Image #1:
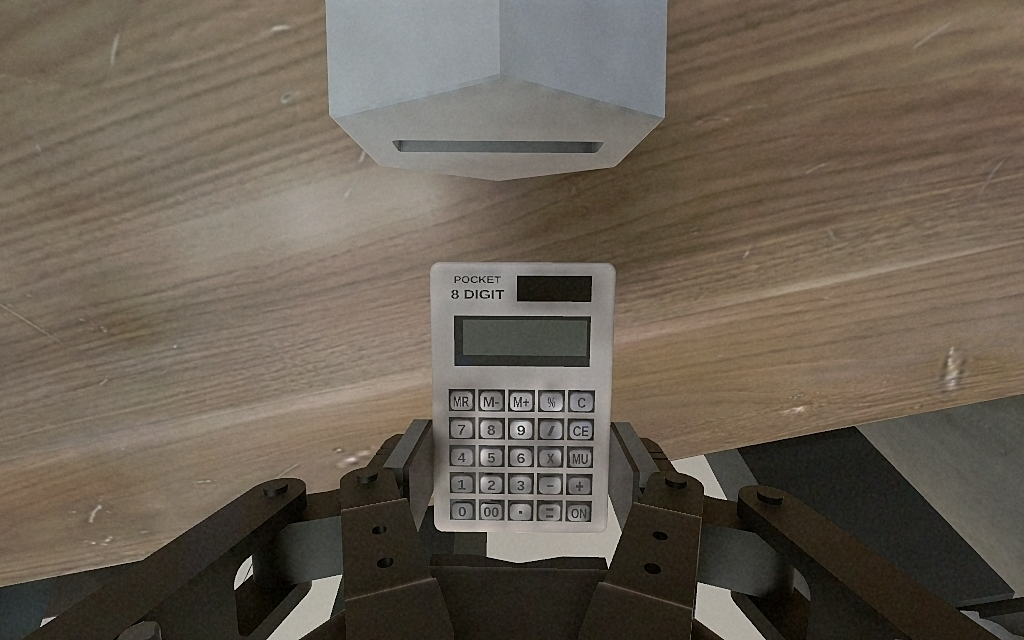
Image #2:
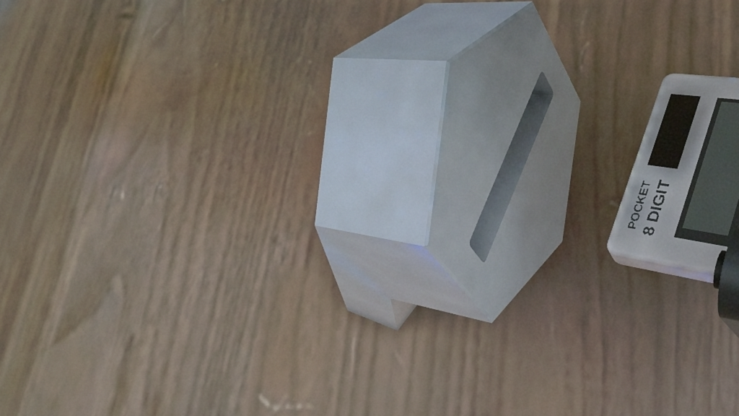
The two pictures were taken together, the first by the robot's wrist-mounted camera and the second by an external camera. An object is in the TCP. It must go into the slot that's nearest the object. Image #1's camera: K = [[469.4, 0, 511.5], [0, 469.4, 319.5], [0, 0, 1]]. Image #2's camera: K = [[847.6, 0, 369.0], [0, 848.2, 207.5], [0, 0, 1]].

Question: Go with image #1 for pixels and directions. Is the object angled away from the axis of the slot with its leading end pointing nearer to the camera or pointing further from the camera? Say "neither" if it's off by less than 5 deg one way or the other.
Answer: neither

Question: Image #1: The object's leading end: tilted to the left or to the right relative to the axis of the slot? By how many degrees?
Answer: 0 deg

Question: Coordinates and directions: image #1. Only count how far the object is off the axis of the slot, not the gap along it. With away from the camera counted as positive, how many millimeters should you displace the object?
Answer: -5.6 mm

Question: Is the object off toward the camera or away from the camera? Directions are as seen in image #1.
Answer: away from the camera

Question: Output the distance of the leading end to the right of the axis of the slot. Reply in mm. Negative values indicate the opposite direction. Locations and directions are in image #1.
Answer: +7.0

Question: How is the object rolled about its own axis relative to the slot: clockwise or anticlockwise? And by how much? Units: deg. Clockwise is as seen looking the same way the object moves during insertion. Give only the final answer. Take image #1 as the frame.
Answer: 3 deg anticlockwise
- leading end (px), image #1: (522, 262)
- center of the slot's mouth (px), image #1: (498, 146)
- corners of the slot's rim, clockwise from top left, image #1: (390, 140), (605, 141), (596, 153), (399, 151)
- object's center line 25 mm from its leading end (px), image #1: (522, 344)
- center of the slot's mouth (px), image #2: (513, 164)
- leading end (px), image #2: (637, 165)
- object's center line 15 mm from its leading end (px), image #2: (695, 172)
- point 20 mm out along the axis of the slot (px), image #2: (579, 171)
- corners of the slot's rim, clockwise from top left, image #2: (541, 69), (554, 93), (484, 264), (468, 244)
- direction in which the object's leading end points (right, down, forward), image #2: [-0.80, -0.15, 0.58]
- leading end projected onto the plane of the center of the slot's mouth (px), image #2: (528, 154)
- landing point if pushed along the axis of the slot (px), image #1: (522, 152)
